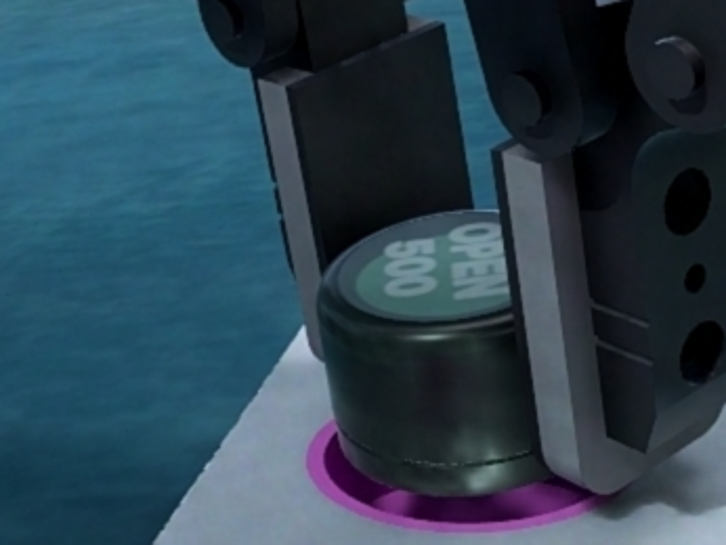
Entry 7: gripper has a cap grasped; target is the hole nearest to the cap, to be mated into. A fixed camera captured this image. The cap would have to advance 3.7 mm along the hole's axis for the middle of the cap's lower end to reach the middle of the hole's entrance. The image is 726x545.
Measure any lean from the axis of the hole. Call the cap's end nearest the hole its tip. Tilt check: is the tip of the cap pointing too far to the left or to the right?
right
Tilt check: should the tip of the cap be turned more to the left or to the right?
left
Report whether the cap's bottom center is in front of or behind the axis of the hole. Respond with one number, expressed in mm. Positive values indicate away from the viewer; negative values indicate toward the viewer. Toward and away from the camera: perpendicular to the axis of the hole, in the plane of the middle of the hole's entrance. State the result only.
-0.2
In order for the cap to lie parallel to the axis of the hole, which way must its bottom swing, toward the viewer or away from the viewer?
Toward
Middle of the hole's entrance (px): (472,450)
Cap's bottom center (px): (474,419)
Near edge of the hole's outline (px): (477,523)
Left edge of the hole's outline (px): (323,455)
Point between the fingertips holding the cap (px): (503,337)
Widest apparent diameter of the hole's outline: 302 px
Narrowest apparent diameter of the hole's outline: 135 px
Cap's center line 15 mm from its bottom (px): (454,297)
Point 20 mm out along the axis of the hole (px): (461,278)
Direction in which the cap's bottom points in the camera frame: [0.19, 0.93, 0.32]
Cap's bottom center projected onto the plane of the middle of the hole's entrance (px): (476,451)
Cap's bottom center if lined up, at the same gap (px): (470,419)
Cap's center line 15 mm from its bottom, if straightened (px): (466,290)
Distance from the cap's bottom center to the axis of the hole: 0.4 mm
